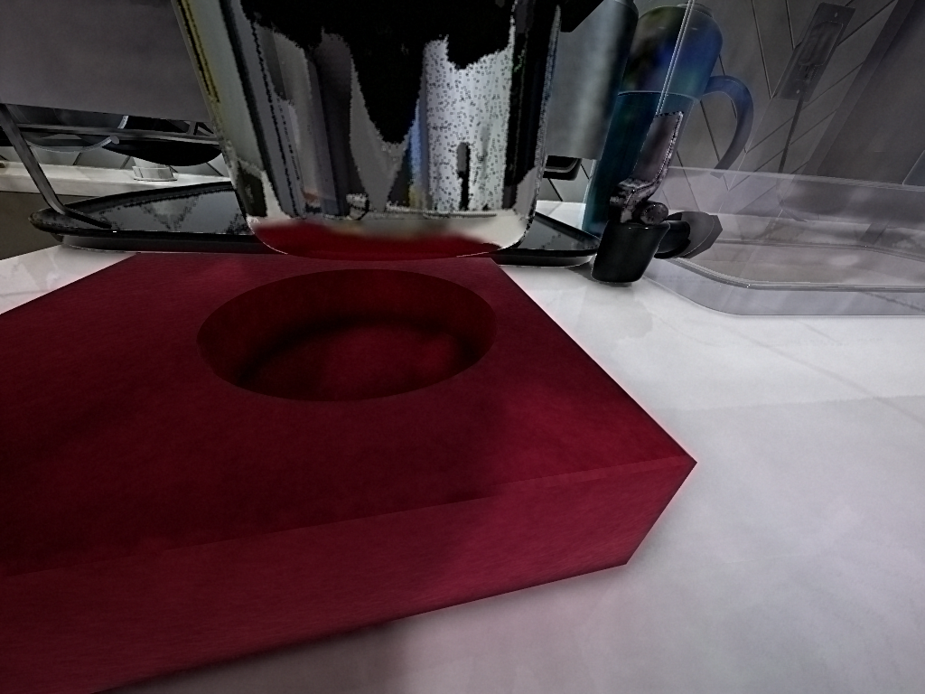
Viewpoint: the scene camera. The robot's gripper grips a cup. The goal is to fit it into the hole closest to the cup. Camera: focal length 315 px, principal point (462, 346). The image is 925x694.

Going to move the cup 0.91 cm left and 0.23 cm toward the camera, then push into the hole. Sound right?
No. Swing the cup's rear end 3 degrees right and 7 degrees toward the camera, pivoting on its leading end. Then make that move, and guide it straight in.
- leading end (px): (401, 242)
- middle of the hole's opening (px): (364, 311)
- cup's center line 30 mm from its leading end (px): (388, 70)
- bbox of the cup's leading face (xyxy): [268, 230, 520, 265]
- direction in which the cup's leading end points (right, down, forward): [0.00, 0.90, 0.43]
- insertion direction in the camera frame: [-0.08, 0.85, 0.52]
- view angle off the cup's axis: 83 degrees
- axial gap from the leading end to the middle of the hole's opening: 1.56 cm
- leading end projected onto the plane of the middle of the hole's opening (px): (403, 306)
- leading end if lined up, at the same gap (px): (358, 244)
